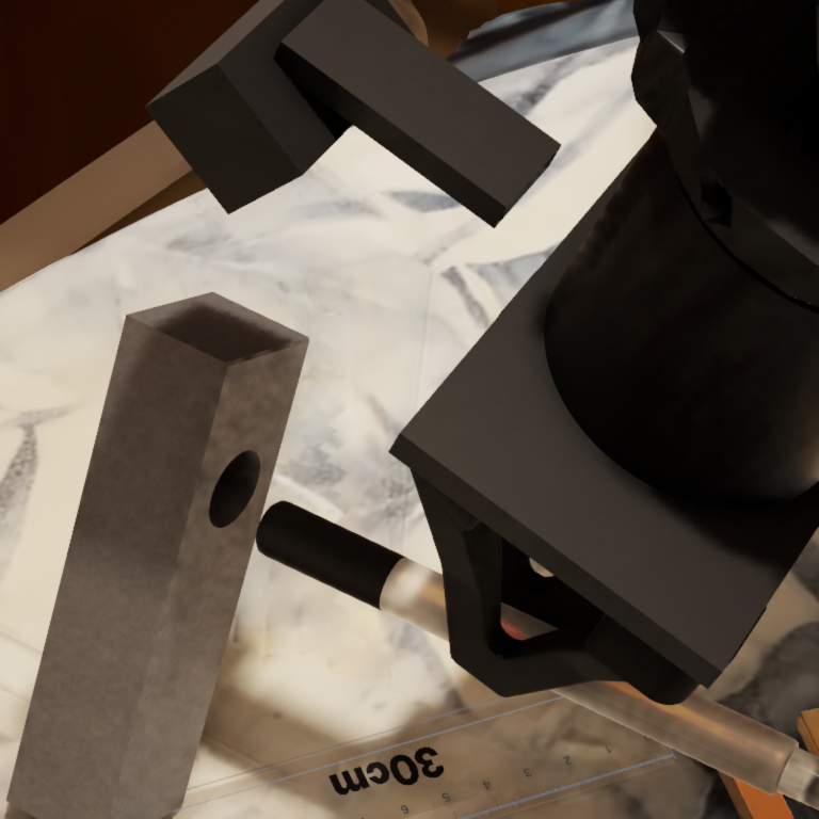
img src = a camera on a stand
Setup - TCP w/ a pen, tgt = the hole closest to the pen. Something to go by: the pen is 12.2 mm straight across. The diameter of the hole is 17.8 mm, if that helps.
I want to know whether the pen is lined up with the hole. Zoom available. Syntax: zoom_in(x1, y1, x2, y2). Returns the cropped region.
zoom_in(150, 330, 470, 650)
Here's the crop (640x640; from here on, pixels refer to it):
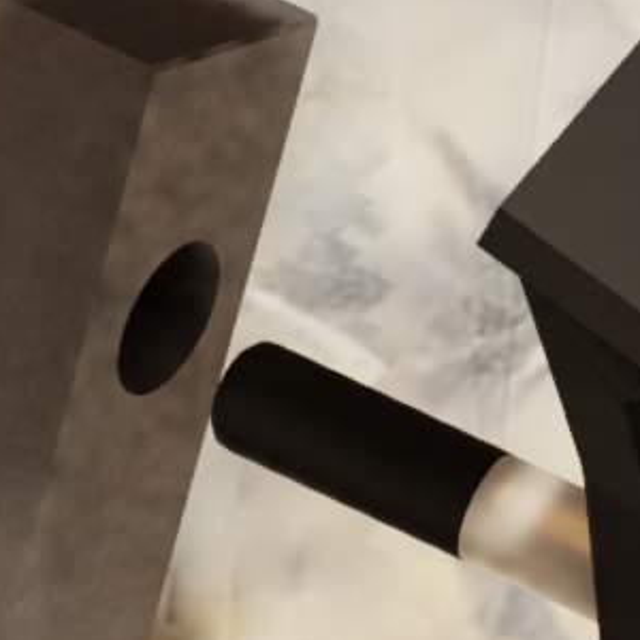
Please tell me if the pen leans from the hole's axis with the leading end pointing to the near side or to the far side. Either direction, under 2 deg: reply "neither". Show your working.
If it were straight, the pen would be seen about 65° from end-on
It's seen about 69° from end-on
Its back end leans 69 - 65 = 4° to the far side, so its leading end points to the near side
So: Near side
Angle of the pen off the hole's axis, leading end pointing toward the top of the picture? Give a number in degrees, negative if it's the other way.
-2
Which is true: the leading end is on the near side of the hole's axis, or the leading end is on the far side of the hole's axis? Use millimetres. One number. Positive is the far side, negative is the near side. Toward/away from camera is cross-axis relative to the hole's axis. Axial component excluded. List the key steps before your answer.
Leading end at (234,388), hole at (169,318)
Gap along the axis ≈ 11.5 mm
Pushed straight in, it lands at (146,343)
Its miss has a component of 9.2 px to the near side
Scale that way ≈ 4.19 px/mm
Offset = 9.2 / 4.19 = 2.2 mm
So: -2.2
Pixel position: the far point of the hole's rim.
(201,335)
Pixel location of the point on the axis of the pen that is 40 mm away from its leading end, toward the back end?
(568,545)
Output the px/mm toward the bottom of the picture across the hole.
9.5
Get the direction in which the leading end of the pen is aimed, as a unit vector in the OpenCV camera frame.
[-0.86, -0.39, 0.32]
